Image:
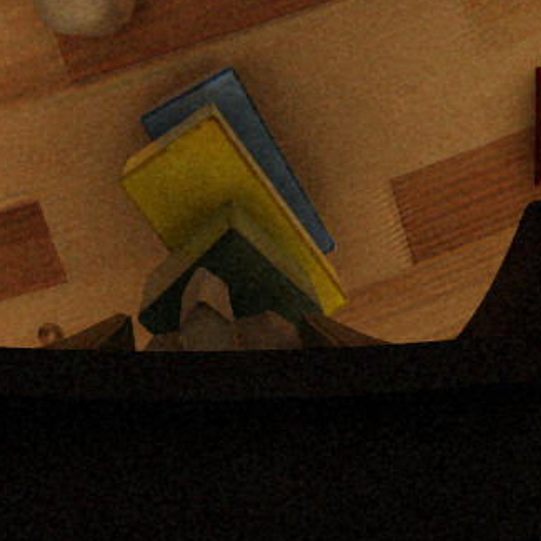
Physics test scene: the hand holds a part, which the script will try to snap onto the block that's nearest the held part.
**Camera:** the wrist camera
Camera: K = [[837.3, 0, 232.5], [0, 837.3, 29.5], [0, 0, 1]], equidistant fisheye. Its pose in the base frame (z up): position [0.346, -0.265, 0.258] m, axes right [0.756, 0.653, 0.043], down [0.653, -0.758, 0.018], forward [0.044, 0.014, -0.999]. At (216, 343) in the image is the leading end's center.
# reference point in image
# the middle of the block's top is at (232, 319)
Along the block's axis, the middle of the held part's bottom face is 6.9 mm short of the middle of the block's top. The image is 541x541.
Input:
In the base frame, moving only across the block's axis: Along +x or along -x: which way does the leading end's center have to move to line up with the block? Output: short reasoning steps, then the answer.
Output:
Move right ≈ 3.8 mm, along [0.70, 0.71, 0.00]
Move farther from the camera ≈ -2.3 mm, along [0.71, -0.70, 0.00]
x: 3.8 × 0.7 + -2.3 × 0.71 = 1.0 mm
Answer: +x
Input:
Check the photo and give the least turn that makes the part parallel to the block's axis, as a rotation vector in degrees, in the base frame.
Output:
[2, 3, 0]
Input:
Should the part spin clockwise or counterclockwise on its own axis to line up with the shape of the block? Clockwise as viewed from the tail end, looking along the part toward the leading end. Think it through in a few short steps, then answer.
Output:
Across its leading end, its midline runs from (166, 313) to (264, 372)
Matched to the block, that would run from (173, 305) to (257, 380)
So it's rolled about 12° counterclockwise
Answer: Clockwise
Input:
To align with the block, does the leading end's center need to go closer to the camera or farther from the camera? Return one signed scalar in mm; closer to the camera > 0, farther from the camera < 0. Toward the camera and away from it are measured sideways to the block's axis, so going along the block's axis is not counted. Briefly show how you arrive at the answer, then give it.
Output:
Leading end at (216, 343), block at (232, 319)
Gap along the axis ≈ 6.9 mm
Pushed straight on, it lands at (215, 331)
Its miss has a component of 10.0 px farther from the camera
Scale that way ≈ 4.32 px/mm
Offset = 10.0 / 4.32 = 2.3 mm
Answer: 2.3
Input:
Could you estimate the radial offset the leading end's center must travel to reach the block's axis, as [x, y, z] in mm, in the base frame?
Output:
[1.0, 4.3, 0.0]
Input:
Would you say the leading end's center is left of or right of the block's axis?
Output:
Left
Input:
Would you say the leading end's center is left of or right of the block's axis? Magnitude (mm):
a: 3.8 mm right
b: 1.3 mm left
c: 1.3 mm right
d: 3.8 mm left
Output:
d
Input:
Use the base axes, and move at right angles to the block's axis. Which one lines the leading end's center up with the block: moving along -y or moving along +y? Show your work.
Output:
Move right ≈ 3.8 mm, along [0.70, 0.71, 0.00]
Move farther from the camera ≈ -2.3 mm, along [0.71, -0.70, 0.00]
y: 3.8 × 0.71 + -2.3 × -0.7 = 4.3 mm
Answer: +y
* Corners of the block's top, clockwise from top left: (134, 321), (232, 227), (328, 316), (231, 405)
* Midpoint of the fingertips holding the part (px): (211, 330)
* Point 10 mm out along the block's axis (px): (234, 337)
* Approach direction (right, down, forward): [-0.04, -0.02, 1.00]
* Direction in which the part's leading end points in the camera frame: [-0.03, 0.04, 1.00]
